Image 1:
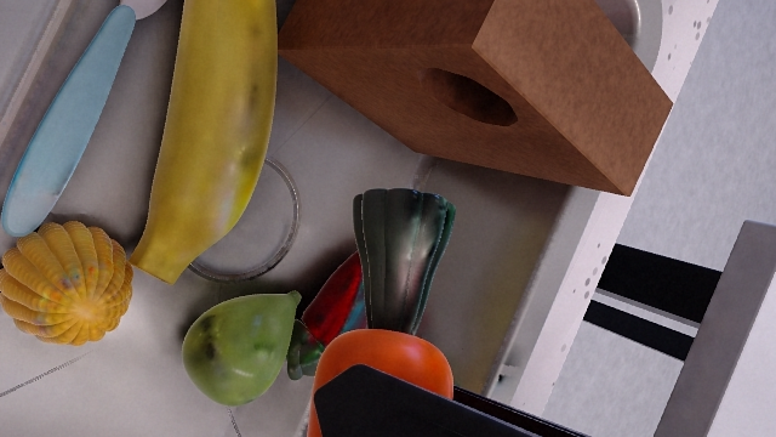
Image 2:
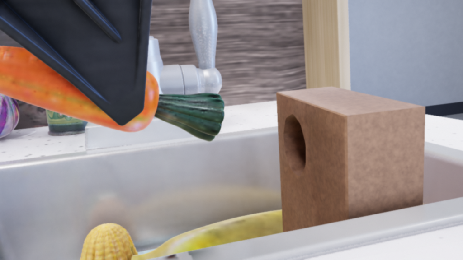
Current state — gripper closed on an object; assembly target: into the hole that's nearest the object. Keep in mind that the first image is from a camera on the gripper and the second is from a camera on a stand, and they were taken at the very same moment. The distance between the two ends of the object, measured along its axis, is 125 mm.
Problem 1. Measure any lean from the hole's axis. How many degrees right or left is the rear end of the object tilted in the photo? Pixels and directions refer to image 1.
18° right.
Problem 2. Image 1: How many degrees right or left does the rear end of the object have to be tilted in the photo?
18° left.
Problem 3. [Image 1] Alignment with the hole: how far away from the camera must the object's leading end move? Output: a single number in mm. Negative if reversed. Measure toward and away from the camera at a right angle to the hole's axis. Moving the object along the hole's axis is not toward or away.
19.8
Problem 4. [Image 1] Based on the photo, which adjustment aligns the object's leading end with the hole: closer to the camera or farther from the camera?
farther
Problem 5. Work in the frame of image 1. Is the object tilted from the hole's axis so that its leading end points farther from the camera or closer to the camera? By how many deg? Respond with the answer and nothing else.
12° farther
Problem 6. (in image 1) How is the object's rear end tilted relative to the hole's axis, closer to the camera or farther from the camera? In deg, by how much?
12° closer
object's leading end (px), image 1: (405, 199)
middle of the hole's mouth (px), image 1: (466, 98)
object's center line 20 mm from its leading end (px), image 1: (393, 285)
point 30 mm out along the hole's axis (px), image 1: (415, 199)
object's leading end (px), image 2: (216, 118)
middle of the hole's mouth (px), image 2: (294, 145)
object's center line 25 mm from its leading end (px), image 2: (165, 107)
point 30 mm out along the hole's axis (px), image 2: (232, 153)
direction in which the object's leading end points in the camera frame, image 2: [0.91, 0.20, 0.37]
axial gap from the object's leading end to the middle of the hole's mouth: 33.8 mm
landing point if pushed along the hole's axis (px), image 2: (282, 111)
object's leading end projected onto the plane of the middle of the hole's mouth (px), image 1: (470, 70)
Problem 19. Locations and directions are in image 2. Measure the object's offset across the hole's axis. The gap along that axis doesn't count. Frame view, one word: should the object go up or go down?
down
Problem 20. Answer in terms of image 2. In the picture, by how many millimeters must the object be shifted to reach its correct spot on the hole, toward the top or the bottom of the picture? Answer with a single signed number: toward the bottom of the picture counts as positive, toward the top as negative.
+16.9 mm
